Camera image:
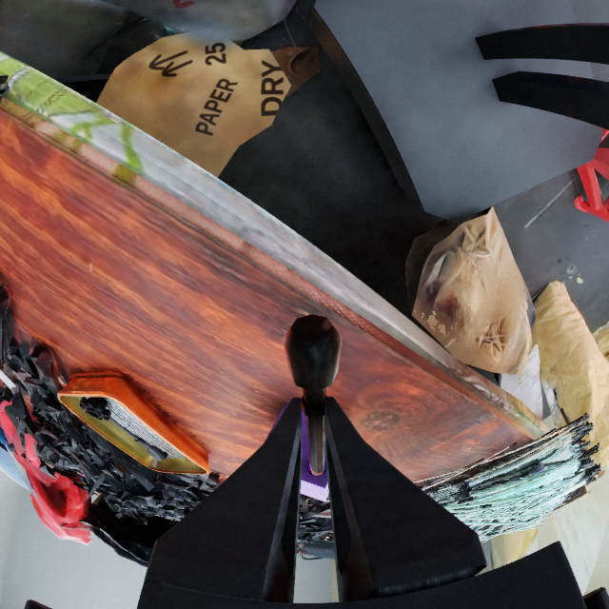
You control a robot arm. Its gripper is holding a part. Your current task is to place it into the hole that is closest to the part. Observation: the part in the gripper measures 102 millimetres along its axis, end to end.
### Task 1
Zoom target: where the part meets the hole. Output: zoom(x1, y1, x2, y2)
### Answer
zoom(280, 420, 380, 520)
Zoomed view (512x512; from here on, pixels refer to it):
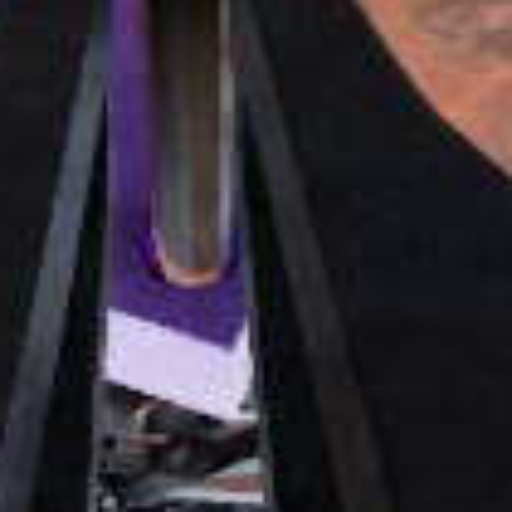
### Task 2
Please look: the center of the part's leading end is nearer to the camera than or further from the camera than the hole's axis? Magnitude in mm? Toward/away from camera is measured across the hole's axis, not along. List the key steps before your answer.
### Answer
Leading end at (193, 257), hole at (191, 242)
Gap along the axis ≈ 3.5 mm
Pushed straight in, it lands at (193, 266)
Its miss has a component of 24.2 px nearer to the camera
Scale that way ≈ 8.31 px/mm
Offset = 24.2 / 8.31 = 2.9 mm
Final answer: 2.9 mm nearer
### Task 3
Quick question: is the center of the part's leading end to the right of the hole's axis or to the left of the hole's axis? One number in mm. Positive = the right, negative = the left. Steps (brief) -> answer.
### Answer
Leading end at (193, 257), hole at (191, 242)
Gap along the axis ≈ 3.5 mm
Pushed straight in, it lands at (193, 266)
Its miss has a component of 1.0 px to the right
Scale that way ≈ 9.22 px/mm
Offset = 1.0 / 9.22 = 0.1 mm
Final answer: +0.1
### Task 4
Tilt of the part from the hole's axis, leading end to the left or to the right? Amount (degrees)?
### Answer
1 degree left
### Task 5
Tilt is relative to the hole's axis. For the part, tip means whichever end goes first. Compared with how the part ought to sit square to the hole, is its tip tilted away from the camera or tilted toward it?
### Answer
Toward it
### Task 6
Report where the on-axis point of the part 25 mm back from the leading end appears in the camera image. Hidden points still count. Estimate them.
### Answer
(189, 157)
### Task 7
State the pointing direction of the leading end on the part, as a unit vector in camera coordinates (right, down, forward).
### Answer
[0.05, 0.81, 0.58]
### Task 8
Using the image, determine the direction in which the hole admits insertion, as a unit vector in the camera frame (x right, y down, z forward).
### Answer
[0.05, 0.77, 0.64]
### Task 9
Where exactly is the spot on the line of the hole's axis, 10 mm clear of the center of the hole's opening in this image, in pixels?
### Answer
(189, 212)
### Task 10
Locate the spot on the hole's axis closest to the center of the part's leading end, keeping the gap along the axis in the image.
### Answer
(190, 232)
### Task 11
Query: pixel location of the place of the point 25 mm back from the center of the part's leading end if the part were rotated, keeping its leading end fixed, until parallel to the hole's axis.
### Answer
(188, 175)
